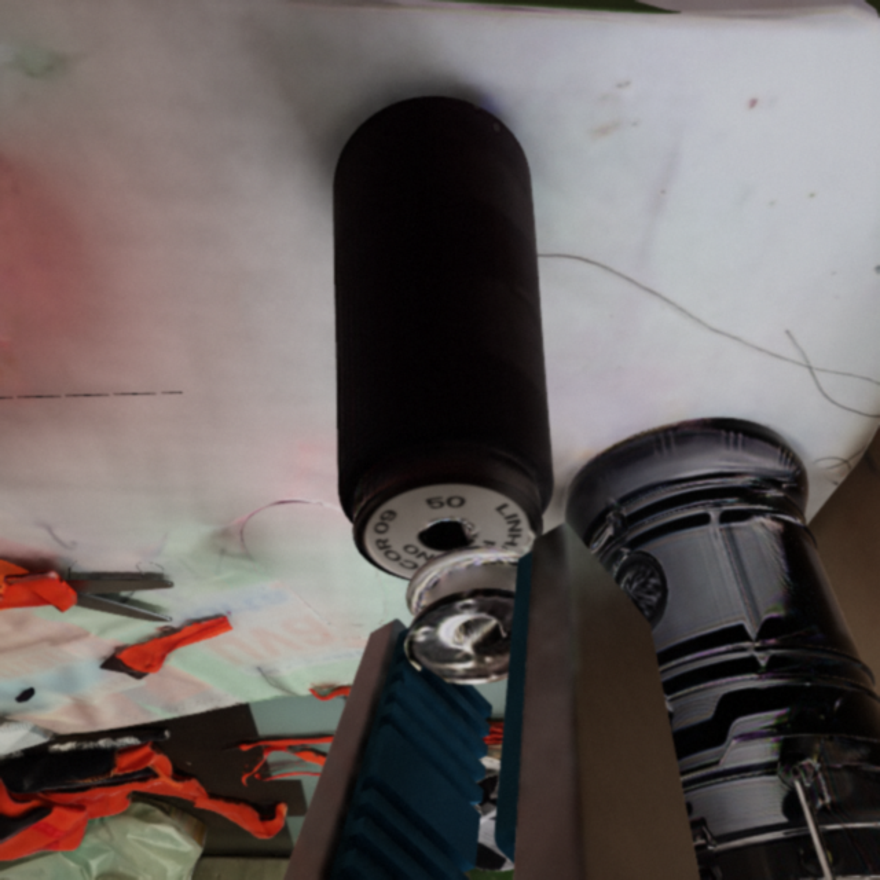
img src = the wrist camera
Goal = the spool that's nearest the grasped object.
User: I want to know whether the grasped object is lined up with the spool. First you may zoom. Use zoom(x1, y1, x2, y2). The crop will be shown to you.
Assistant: zoom(280, 320, 670, 710)
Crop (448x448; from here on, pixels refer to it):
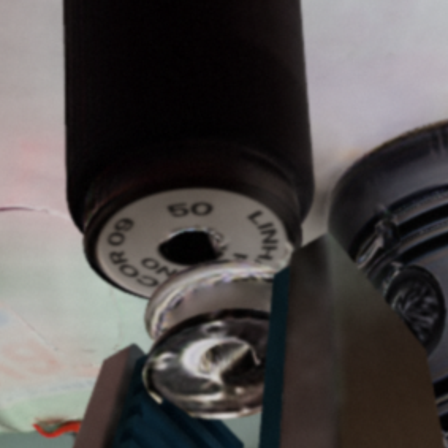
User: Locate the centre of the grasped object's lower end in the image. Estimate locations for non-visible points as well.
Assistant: (222, 310)
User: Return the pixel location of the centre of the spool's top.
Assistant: (192, 246)
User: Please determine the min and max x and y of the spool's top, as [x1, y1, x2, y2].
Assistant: [83, 177, 302, 304]
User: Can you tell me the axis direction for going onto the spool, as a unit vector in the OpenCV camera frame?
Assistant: [-0.02, -0.75, 0.67]
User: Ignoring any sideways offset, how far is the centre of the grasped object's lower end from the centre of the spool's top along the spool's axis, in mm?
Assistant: 11.5 mm
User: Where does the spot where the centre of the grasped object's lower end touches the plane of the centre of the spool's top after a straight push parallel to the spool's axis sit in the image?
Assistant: (218, 240)
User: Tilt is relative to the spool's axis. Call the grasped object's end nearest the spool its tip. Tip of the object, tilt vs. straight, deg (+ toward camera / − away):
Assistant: -7.6°
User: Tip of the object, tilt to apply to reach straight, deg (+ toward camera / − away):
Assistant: 7.6°
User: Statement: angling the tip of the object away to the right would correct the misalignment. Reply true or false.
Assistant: true
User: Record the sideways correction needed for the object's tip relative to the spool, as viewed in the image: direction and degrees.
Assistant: Right, 3.3°
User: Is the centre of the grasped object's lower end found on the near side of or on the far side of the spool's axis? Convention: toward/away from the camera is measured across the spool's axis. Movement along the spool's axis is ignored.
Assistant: near side
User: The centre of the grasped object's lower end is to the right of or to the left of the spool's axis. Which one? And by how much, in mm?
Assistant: right, 3.7 mm
